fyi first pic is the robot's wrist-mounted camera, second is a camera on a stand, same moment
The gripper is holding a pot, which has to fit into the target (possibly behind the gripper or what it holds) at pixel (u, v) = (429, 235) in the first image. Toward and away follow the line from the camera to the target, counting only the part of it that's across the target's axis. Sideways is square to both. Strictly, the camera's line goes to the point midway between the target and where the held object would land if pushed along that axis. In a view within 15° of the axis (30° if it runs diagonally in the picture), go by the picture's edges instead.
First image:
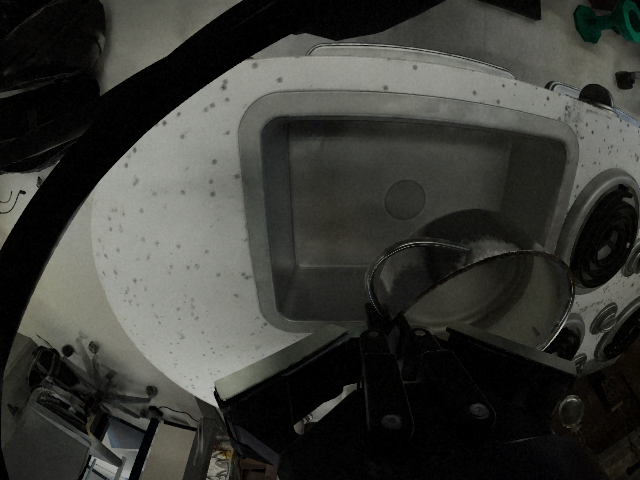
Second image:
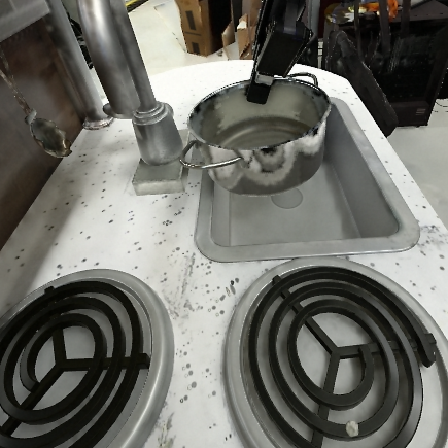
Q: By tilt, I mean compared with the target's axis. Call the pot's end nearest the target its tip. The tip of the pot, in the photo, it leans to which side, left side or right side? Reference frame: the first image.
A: right

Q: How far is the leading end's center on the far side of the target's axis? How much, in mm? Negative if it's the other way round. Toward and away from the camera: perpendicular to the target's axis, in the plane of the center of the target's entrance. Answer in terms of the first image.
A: 33

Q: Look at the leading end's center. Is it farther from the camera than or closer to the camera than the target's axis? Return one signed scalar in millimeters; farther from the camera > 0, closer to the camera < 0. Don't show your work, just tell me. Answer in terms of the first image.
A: 33

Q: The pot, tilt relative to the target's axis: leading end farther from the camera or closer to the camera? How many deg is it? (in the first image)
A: 3° closer

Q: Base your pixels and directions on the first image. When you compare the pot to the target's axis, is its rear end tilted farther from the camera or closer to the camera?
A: Farther
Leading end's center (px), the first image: (454, 275)
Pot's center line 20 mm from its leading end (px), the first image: (463, 294)
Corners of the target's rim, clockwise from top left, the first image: (258, 117), (569, 143), (518, 309), (278, 320)
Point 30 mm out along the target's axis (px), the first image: (444, 257)
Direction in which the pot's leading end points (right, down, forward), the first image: [0.04, -0.54, 0.84]
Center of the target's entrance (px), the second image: (286, 155)
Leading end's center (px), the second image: (263, 160)
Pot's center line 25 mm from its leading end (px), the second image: (261, 140)
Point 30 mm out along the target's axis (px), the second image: (287, 133)
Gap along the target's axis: 13 mm
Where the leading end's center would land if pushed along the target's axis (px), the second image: (264, 169)
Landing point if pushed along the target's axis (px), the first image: (448, 266)
